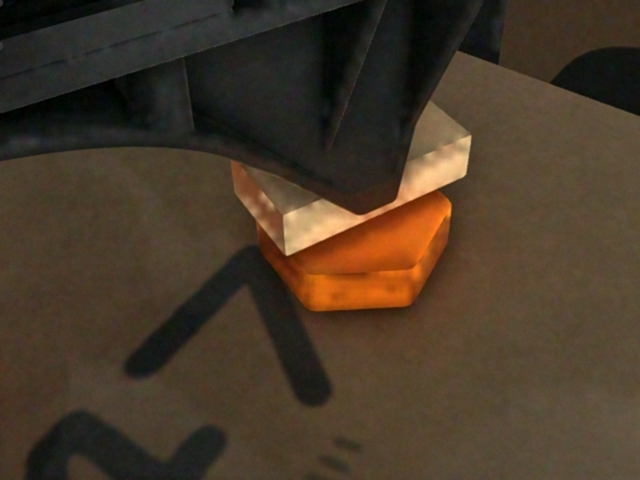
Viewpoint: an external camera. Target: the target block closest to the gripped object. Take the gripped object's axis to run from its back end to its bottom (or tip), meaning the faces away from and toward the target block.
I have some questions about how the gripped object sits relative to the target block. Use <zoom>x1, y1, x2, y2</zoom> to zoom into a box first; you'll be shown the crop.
<zoom>190, 30, 560, 400</zoom>
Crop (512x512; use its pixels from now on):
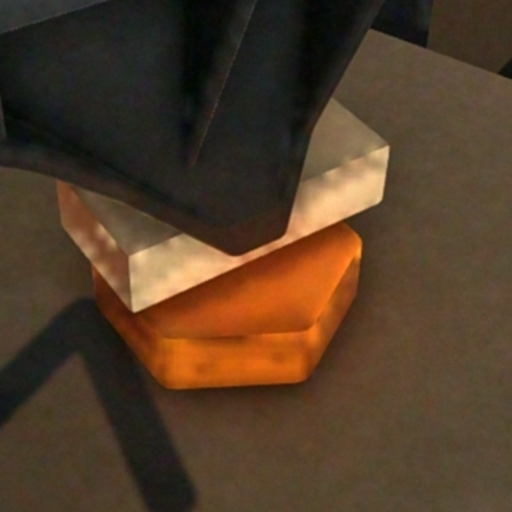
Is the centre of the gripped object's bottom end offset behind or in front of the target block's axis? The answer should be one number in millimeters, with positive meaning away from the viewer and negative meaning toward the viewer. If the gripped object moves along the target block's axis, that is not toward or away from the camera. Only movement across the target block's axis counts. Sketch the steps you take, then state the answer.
Bottom at (222, 214), target block at (227, 246)
Gap along the axis ≈ 3.0 mm
Pushed straight on, it lands at (223, 226)
Its miss has a component of 19.8 px away from the viewer
Scale that way ≈ 3.42 px/mm
Offset = 19.8 / 3.42 = 5.8 mm
Answer: +5.8
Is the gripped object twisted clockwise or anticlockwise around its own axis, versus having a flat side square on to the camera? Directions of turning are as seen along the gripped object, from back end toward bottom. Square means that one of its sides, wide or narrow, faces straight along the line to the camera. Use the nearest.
anticlockwise
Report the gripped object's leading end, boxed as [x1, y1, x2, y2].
[59, 129, 384, 317]
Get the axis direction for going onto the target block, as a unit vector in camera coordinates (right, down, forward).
[0.04, 0.70, 0.71]
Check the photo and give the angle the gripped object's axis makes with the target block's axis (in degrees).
1°
